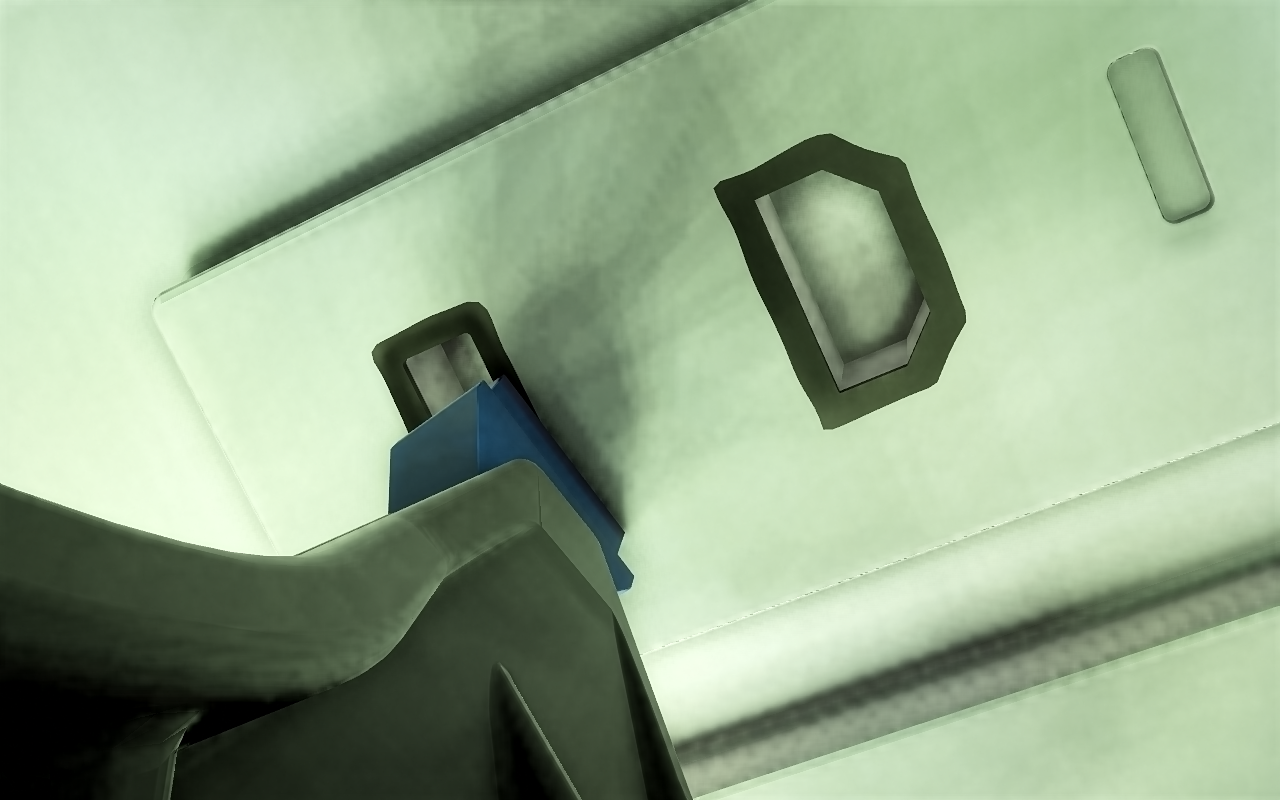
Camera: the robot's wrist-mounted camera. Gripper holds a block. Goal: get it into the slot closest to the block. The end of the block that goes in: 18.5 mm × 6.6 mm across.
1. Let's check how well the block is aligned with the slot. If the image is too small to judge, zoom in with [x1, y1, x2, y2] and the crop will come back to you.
[340, 190, 800, 650]
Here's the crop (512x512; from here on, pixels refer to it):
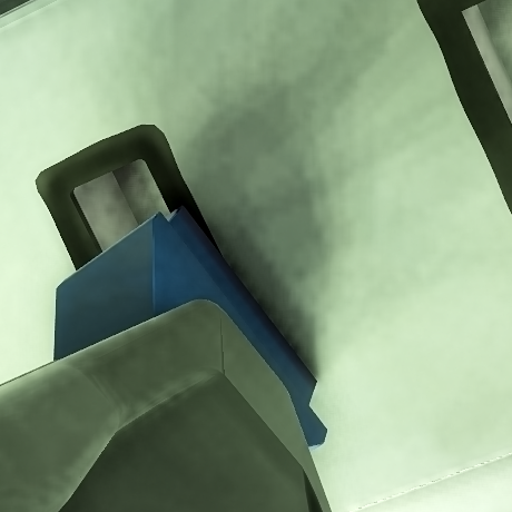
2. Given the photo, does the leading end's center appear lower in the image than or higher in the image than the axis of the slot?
lower
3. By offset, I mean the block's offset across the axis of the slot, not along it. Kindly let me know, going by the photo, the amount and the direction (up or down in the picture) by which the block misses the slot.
Down, 3 mm
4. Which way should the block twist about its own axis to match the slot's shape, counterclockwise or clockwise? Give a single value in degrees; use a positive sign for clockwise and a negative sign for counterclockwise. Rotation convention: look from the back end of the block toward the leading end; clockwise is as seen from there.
11
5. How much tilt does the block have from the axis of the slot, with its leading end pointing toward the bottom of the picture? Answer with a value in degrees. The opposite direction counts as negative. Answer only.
-1
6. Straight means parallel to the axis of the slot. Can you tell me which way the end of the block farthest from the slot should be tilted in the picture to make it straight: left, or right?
Left
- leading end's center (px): (219, 315)
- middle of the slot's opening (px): (156, 278)
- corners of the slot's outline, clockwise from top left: (66, 190), (144, 156), (245, 365), (168, 396)
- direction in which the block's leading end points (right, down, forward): [0.11, -0.27, 0.96]
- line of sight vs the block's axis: 22°
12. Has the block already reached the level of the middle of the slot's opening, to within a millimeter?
yes
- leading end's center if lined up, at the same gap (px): (153, 281)
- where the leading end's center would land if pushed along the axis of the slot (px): (222, 312)
